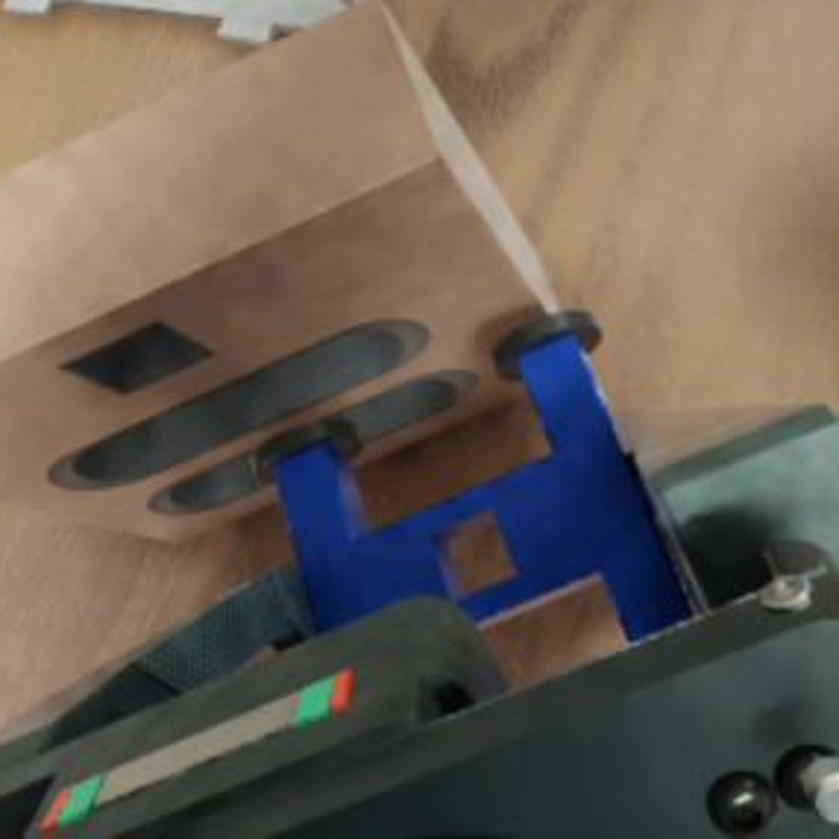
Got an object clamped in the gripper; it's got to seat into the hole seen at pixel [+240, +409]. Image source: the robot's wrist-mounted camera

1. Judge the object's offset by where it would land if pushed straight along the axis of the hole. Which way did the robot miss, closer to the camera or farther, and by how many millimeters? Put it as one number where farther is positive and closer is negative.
-19.9 mm
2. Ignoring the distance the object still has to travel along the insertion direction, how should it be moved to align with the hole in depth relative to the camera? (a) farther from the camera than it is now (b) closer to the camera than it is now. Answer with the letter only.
a
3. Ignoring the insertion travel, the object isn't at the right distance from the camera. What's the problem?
It's too close to the camera.
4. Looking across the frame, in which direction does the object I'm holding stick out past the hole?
To the right.
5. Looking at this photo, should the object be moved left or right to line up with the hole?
It should be moved left.
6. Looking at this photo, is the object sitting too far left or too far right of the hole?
It's sitting too far right.
